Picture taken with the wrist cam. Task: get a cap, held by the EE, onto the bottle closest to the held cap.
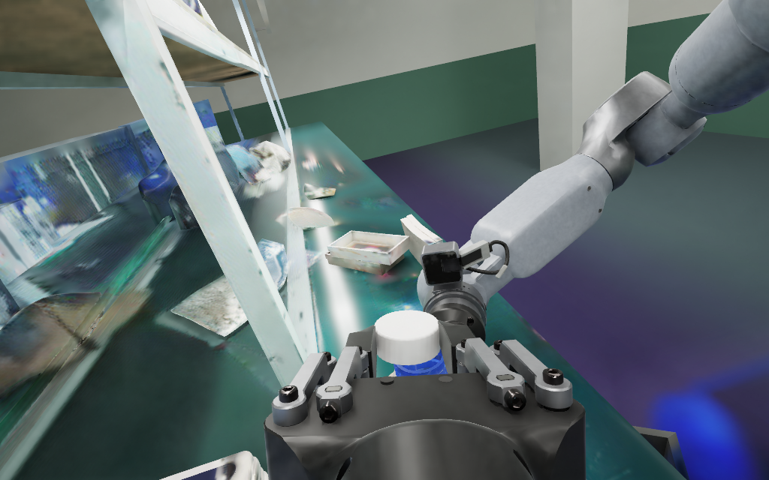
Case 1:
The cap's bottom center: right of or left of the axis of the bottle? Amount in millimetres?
left, 6 mm
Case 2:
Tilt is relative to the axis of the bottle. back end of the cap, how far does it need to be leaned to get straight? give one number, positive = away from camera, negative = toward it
-9.3°
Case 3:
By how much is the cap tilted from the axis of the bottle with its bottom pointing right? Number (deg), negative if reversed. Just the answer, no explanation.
-7.8
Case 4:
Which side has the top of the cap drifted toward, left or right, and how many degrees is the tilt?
Right, 7.8°
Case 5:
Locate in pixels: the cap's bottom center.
[407, 347]
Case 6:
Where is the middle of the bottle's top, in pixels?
[419, 354]
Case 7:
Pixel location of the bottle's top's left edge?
[393, 359]
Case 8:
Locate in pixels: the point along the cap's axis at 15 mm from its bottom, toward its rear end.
[406, 323]
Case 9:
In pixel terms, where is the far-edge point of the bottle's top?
[416, 338]
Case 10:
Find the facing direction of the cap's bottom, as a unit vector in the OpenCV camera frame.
[0.07, 0.97, 0.24]
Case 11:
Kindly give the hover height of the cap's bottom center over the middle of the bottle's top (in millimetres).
6 mm
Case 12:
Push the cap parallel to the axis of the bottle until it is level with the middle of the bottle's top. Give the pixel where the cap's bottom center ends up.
[409, 356]
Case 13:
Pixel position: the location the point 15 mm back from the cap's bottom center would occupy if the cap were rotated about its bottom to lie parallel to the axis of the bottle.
[403, 326]
